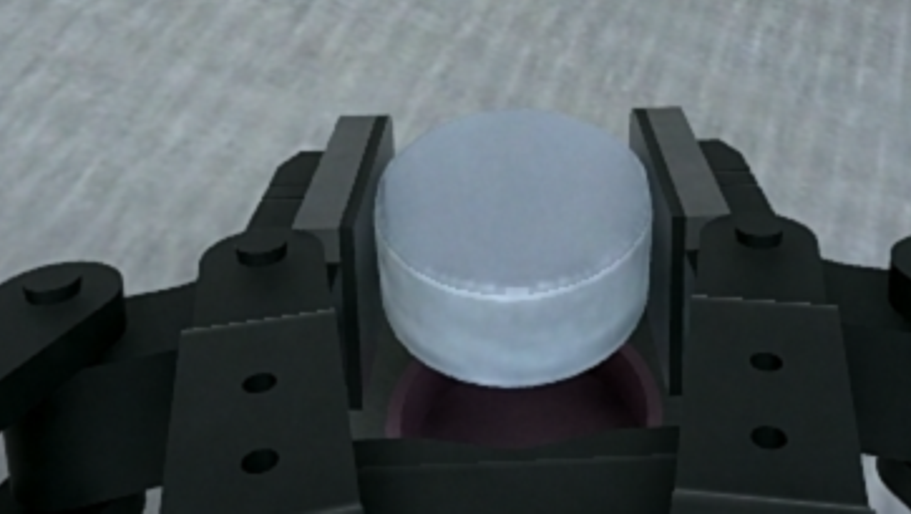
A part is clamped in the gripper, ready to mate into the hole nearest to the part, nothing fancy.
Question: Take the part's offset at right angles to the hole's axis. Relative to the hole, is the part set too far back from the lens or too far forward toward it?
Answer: Too far forward toward the lens, 2.6 mm.

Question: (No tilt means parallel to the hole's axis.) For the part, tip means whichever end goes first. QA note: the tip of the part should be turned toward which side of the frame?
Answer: Right

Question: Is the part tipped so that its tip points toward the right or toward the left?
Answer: Its tip points toward the left.

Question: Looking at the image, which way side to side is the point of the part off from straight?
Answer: Left
